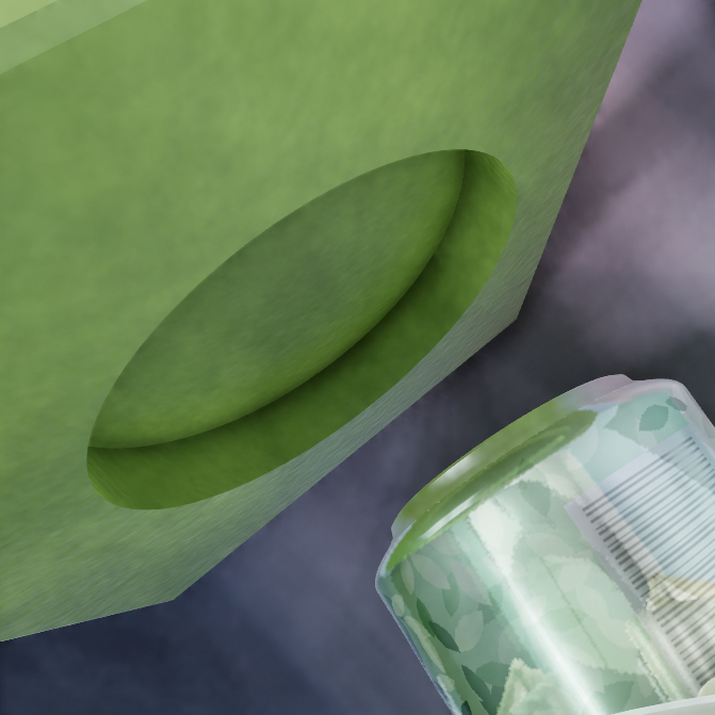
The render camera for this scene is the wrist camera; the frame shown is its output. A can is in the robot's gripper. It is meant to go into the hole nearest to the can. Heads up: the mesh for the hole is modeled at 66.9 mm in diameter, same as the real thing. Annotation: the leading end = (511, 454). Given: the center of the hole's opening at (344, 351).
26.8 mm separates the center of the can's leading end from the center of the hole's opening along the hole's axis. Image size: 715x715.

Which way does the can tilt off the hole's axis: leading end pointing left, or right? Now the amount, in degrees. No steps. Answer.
right, 9 degrees
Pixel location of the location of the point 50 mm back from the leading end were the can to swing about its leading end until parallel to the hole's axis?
(687, 648)
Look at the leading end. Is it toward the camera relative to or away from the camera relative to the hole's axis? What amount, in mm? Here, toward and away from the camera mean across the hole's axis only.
away, 22 mm
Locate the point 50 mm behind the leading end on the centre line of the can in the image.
(665, 686)
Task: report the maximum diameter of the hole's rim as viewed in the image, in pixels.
523 px
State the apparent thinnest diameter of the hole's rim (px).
202 px
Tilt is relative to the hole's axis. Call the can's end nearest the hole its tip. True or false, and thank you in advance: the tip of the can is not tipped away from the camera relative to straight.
False
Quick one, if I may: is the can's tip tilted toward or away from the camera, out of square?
Away
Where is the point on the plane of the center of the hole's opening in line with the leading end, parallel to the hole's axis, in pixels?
(414, 347)
